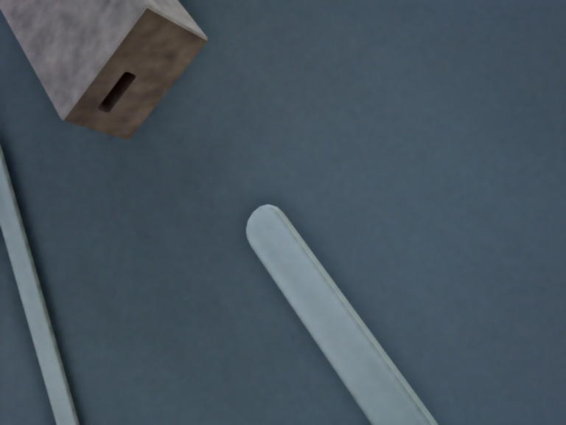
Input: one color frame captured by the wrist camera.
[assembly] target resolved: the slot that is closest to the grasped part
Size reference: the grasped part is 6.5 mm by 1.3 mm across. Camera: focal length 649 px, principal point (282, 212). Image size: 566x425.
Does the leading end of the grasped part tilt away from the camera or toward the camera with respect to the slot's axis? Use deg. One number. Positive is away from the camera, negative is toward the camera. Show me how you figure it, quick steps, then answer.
If it were straight, the grasped part would be seen about 61° from end-on
It's seen about 62° from end-on
Its back end leans 62 - 61 = 1° away from the camera, so its leading end points toward the camera
So: -1

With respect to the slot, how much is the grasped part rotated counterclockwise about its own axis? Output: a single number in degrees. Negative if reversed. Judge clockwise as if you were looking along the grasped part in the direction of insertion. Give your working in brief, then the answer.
Across its leading end, its midline runs from (243, 227) to (266, 197)
Matched to the slot, that would run from (241, 226) to (268, 198)
So it's rolled about 8° counterclockwise
So: 8

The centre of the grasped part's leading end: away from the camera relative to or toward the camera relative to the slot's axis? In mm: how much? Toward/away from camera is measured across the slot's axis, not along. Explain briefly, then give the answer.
Leading end at (254, 212), slot at (116, 92)
Gap along the axis ≈ 28.2 mm
Pushed straight in, it lands at (163, 80)
Its miss has a component of 14.8 px away from the camera
Scale that way ≈ 4.8 px/mm
Offset = 14.8 / 4.8 = 3.1 mm
So: away, 3.1 mm
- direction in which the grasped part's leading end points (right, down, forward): [-0.53, -0.72, 0.45]
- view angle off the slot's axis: 46 degrees
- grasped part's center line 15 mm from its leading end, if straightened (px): (316, 301)
